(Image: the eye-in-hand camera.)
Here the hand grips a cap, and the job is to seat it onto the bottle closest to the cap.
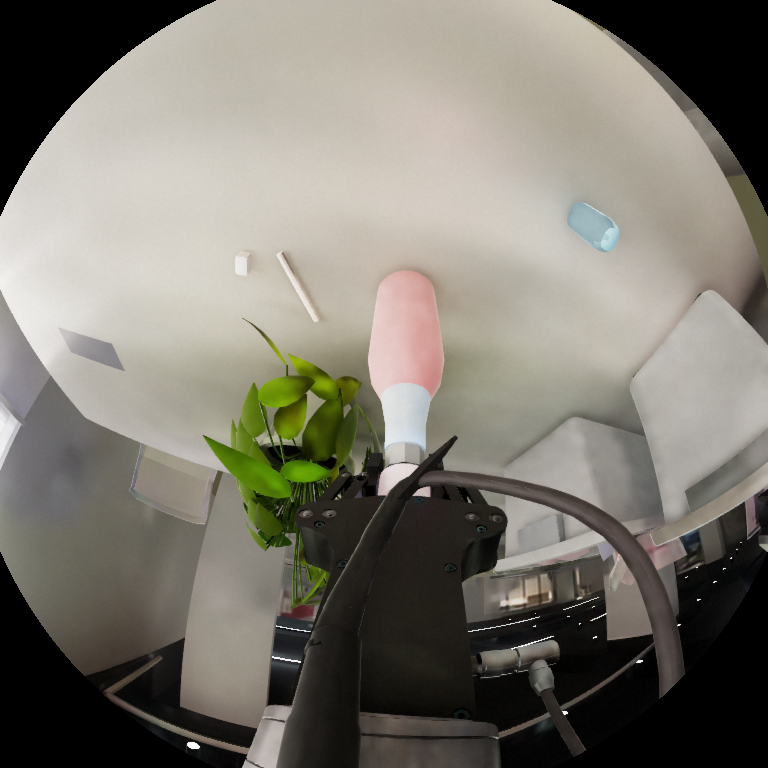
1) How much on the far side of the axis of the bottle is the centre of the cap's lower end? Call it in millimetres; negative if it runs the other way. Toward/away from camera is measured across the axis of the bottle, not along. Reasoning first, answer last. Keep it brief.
Leading end at (404, 479), bottle at (404, 470)
Gap along the axis ≈ 7.0 mm
Pushed straight on, it lands at (405, 468)
Its miss has a component of 1.3 px nearer to the camera
Scale that way ≈ 0.65 px/mm
Offset = 1.3 / 0.65 = 2.0 mm
Answer: -2.0
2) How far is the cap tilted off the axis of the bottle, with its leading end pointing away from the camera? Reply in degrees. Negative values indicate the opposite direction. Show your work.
If it were straight, the cap would be seen about 68° from end-on
It's seen about 53° from end-on
Its back end leans 68 - 53 = 15° nearer to the camera, so its leading end points further from the camera
Answer: 15
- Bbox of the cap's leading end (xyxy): [379, 463, 430, 493]
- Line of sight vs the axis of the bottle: 66 degrees
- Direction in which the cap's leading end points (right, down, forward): [0.08, -0.56, 0.82]
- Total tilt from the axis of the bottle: 15 degrees
